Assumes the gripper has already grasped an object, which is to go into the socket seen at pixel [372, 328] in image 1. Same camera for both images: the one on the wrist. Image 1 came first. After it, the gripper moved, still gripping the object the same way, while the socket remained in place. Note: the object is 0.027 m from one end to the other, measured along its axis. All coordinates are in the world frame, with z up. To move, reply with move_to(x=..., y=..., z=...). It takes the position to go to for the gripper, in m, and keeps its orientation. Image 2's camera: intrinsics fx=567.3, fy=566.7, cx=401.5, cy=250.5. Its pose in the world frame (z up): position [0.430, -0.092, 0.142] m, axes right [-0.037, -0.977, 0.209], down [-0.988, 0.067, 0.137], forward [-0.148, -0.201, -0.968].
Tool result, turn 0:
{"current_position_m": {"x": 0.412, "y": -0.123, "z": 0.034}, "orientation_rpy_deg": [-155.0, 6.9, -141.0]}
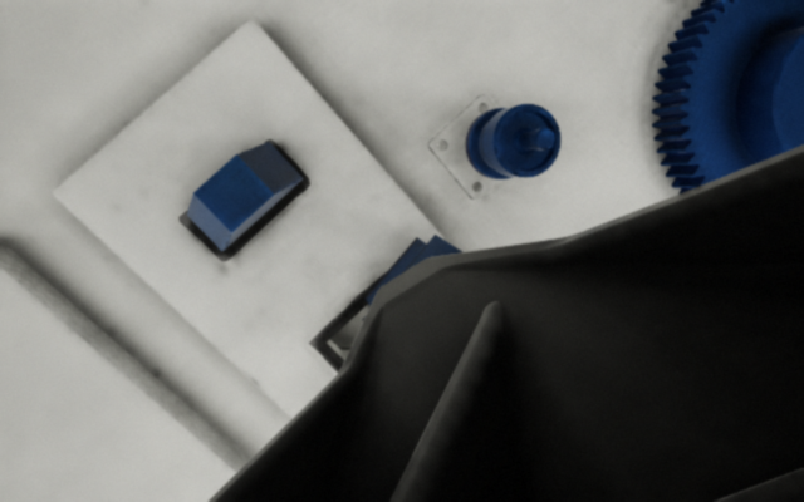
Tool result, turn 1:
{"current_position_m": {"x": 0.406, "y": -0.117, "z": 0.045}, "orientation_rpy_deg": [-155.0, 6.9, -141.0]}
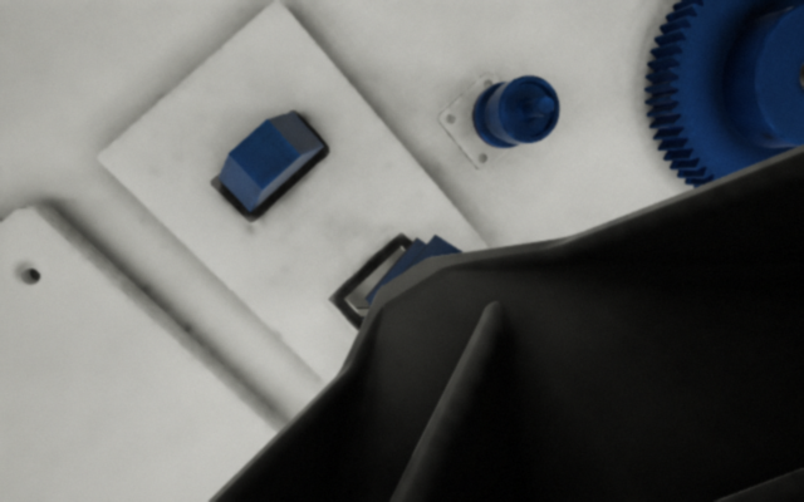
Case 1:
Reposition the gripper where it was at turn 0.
move_to(x=0.412, y=-0.123, z=0.034)
